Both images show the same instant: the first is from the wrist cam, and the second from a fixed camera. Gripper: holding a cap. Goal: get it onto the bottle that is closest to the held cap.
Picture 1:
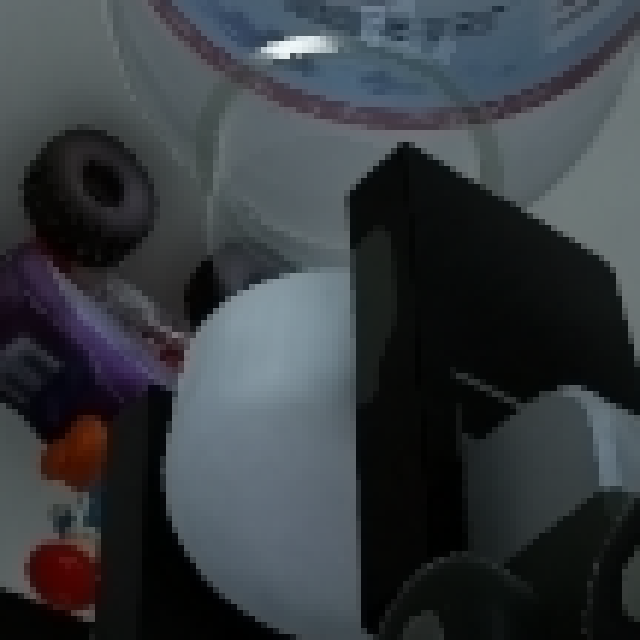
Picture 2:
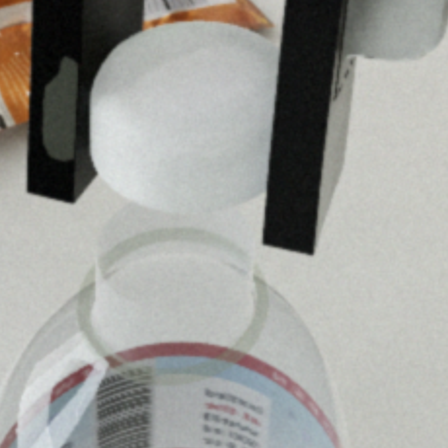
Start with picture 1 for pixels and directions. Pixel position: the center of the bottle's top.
(335, 244)
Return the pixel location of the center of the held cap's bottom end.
(358, 409)
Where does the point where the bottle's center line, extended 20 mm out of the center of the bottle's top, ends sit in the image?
(311, 420)
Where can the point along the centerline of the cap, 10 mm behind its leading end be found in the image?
(346, 507)
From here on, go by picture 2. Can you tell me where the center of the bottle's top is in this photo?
(176, 245)
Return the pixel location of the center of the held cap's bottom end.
(195, 140)
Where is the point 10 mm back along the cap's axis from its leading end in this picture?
(196, 82)
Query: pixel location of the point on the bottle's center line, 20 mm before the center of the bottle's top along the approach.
(181, 131)
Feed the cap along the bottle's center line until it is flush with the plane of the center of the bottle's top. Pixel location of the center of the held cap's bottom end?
(191, 224)
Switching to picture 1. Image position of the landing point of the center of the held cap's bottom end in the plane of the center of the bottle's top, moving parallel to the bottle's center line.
(372, 276)
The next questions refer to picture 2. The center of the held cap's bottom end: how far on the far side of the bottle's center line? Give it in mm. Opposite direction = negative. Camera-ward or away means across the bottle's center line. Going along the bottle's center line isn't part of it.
4
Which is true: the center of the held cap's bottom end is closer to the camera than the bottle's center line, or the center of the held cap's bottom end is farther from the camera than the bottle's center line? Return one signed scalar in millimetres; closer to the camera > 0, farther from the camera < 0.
-4
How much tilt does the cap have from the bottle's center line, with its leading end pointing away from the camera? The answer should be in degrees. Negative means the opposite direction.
0.9
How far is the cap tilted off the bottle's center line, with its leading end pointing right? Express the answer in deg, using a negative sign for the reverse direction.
1.1
